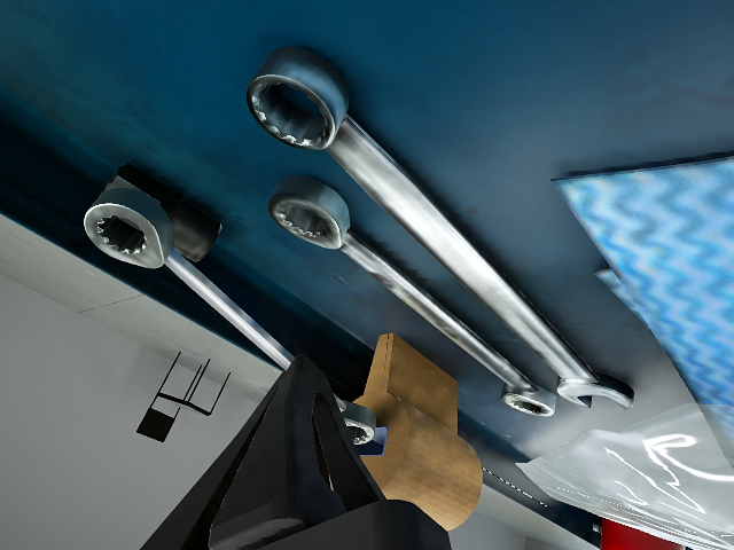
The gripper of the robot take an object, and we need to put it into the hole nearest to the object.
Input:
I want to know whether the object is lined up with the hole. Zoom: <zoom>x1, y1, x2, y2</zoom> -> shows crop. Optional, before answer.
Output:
<zoom>310, 360, 430, 480</zoom>
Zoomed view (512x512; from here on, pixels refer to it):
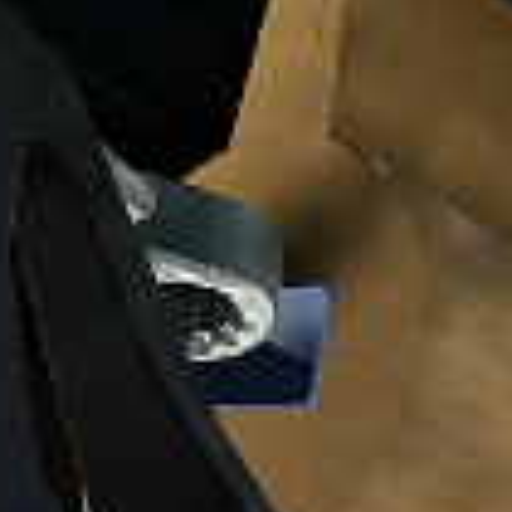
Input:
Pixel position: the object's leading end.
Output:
[236, 319]
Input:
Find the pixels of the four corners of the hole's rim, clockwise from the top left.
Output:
[172, 295], [328, 285], [309, 403], [149, 406]
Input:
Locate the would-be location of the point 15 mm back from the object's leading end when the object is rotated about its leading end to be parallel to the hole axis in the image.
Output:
[129, 262]
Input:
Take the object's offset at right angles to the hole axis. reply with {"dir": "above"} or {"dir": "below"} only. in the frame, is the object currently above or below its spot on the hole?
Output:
{"dir": "above"}
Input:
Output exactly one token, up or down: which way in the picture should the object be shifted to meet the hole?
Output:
down
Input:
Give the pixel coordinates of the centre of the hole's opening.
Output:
[237, 347]
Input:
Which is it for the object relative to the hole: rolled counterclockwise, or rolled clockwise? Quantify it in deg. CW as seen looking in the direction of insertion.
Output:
Counterclockwise, 14°
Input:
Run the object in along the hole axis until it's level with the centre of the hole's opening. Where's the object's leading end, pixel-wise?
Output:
[252, 327]
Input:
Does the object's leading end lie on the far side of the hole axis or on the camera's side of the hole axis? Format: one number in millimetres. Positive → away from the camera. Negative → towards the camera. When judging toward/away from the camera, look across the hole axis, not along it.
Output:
-0.6
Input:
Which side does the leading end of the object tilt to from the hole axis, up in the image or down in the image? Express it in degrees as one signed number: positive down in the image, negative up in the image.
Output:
9
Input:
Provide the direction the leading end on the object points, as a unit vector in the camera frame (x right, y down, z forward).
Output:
[0.54, 0.65, 0.54]
